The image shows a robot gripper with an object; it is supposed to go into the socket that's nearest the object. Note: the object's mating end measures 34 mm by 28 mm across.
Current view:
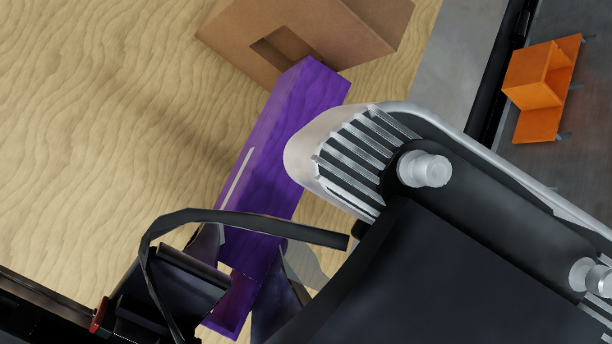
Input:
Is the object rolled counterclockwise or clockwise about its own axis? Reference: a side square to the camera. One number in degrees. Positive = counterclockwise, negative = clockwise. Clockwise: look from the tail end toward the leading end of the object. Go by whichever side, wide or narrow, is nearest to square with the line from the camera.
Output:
-20
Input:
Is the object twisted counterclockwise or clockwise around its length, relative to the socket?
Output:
counterclockwise
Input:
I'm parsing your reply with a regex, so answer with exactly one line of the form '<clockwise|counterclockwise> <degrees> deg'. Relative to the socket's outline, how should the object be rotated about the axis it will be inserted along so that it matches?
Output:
clockwise 9 deg
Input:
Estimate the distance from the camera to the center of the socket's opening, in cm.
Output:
23.0 cm
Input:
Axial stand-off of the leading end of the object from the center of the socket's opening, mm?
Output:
5 mm
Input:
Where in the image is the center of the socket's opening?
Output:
(285, 52)
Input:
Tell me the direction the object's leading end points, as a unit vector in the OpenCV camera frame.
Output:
[0.46, -0.86, 0.24]
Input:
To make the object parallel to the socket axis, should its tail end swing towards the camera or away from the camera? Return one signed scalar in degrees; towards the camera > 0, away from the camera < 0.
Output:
+1
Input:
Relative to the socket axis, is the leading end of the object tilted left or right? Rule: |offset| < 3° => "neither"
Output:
neither
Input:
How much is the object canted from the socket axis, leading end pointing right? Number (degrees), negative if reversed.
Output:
0
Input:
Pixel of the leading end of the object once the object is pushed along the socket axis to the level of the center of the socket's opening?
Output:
(317, 70)
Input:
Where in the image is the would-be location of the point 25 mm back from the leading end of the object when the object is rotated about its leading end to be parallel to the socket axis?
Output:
(296, 116)
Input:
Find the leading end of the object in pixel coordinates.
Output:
(314, 78)
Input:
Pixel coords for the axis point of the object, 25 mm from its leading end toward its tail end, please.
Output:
(296, 116)
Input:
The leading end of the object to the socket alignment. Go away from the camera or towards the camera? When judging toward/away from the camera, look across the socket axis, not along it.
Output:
towards
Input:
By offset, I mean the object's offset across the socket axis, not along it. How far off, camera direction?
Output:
4 mm too far from the camera.
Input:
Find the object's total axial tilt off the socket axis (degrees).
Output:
1
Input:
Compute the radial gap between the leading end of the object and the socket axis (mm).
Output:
21
